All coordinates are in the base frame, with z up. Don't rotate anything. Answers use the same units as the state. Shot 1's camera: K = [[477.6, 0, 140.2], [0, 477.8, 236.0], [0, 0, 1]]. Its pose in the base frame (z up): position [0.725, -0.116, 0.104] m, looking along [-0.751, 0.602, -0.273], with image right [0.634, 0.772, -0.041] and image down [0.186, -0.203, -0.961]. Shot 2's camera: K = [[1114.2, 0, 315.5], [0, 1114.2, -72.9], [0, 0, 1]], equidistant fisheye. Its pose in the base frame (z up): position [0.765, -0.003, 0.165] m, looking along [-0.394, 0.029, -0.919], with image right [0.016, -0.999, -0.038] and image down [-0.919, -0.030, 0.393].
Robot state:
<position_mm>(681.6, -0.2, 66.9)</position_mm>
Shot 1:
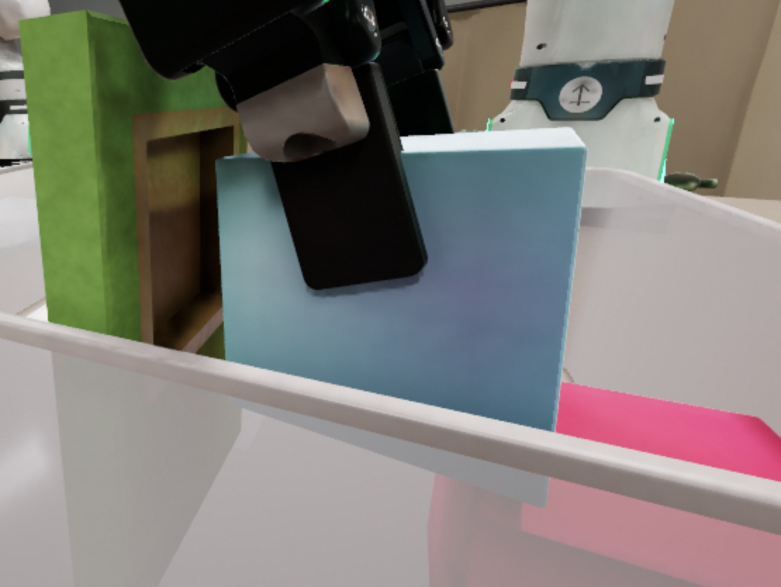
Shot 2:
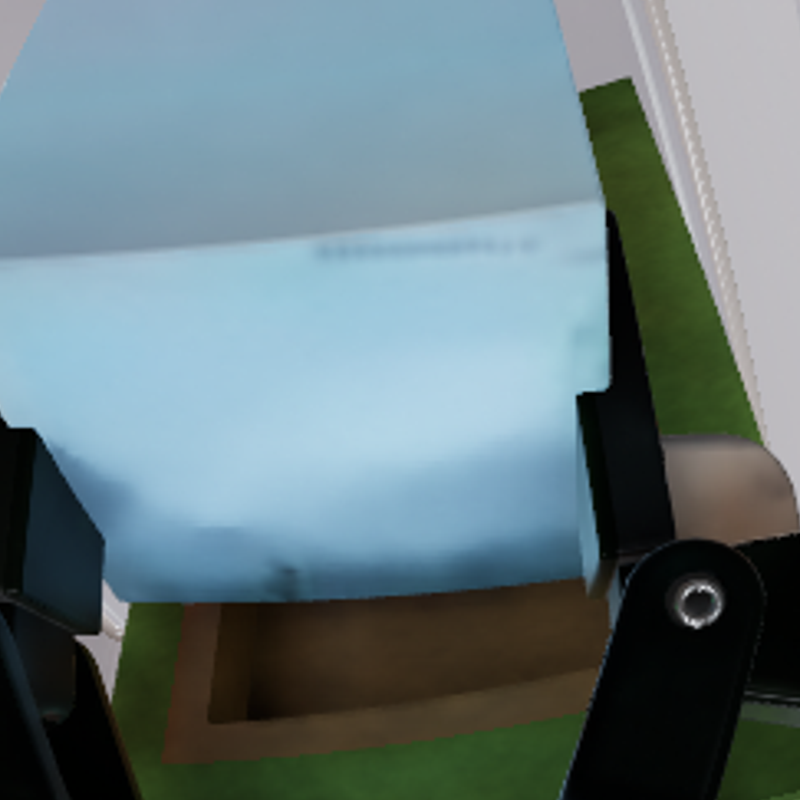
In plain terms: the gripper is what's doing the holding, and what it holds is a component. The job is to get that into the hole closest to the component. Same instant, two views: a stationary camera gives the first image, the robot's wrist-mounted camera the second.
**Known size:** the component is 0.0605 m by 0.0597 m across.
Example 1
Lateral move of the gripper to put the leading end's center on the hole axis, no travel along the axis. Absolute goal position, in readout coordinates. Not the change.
(682.2, -1.6, 70.9)
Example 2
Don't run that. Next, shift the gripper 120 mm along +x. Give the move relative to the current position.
(120.0, 0.0, 0.0)
